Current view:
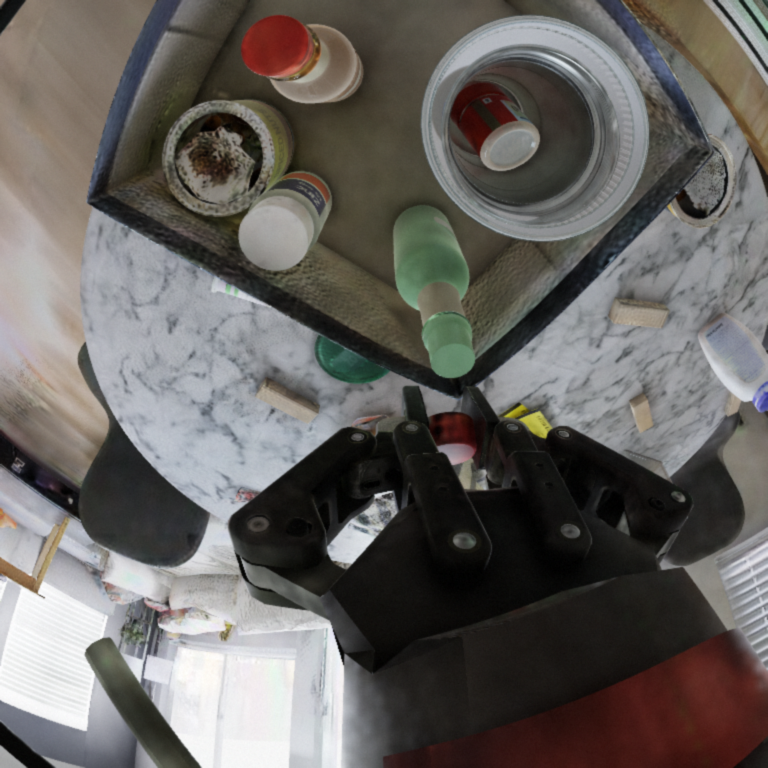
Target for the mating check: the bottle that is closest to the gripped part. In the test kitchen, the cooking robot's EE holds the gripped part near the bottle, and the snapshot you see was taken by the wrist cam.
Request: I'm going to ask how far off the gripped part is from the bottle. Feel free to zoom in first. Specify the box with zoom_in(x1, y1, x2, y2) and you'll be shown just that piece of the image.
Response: zoom_in(350, 330, 520, 500)
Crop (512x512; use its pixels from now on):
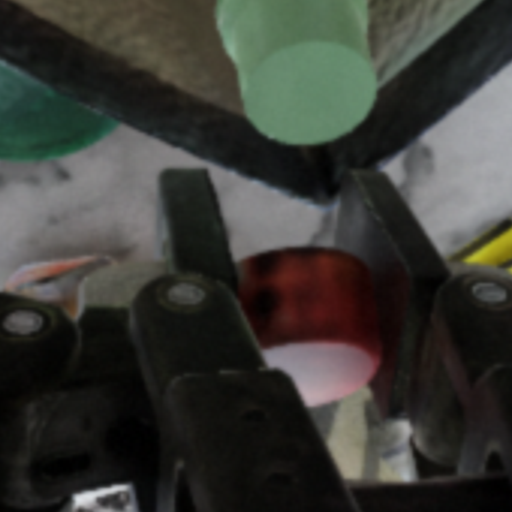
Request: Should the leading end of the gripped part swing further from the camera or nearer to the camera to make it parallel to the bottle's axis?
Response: further
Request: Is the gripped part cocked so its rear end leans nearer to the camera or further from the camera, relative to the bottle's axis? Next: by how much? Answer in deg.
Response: 11° further
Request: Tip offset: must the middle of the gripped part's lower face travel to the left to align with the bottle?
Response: no
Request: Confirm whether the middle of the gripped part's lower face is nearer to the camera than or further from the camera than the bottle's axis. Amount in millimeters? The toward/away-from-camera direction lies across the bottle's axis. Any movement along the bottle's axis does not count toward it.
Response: 3.8 mm further
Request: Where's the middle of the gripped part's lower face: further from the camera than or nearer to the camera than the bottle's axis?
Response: further
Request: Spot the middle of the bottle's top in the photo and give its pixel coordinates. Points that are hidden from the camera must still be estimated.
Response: (310, 94)
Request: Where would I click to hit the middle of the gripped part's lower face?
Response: (286, 290)
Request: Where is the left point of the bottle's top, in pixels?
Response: (243, 107)
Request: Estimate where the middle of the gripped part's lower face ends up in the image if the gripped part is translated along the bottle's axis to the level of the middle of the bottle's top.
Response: (261, 122)
